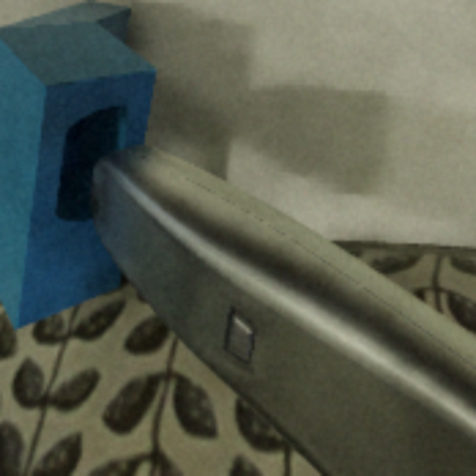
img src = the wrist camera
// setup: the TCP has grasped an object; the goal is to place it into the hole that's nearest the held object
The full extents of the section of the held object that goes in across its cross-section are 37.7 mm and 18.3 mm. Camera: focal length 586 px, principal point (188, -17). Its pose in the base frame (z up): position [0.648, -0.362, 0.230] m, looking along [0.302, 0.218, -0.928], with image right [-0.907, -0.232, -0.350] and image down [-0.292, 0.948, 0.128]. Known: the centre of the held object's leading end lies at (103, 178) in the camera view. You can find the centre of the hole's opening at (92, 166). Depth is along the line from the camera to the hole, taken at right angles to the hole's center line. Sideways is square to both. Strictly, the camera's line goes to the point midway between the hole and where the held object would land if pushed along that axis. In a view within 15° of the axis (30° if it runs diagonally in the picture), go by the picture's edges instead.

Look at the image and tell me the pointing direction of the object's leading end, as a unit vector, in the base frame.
[0.89, 0.06, -0.45]
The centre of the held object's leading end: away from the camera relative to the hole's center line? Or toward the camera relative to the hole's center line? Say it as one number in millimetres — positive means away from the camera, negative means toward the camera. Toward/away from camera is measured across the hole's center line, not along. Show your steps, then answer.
Leading end at (103, 178), hole at (92, 166)
Gap along the axis ≈ 2.4 mm
Pushed straight in, it lands at (99, 174)
Its miss has a component of 10.7 px away from the camera
Scale that way ≈ 2.14 px/mm
Offset = 10.7 / 2.14 = 5.0 mm
Final answer: 5.0
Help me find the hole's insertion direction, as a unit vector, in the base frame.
[0.86, 0.00, -0.52]
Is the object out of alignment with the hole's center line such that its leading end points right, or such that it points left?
left
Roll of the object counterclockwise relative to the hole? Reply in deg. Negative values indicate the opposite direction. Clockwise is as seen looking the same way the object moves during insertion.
1
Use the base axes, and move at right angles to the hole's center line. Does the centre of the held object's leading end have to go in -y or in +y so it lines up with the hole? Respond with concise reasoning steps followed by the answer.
Move right ≈ -0.3 mm, along [-0.37, -0.69, -0.62]
Move away from the camera ≈ -5.0 mm, along [-0.36, 0.72, -0.59]
y: -0.3 × -0.69 + -5.0 × 0.72 = -3.4 mm
Final answer: -y
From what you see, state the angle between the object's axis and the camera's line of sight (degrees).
48°
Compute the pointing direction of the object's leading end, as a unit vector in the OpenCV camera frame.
[-0.66, -0.26, 0.70]
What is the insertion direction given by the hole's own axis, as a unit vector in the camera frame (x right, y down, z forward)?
[-0.60, -0.32, 0.74]
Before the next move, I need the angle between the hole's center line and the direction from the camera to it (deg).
46°
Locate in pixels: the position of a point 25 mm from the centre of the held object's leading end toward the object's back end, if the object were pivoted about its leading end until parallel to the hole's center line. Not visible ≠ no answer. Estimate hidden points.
(145, 226)
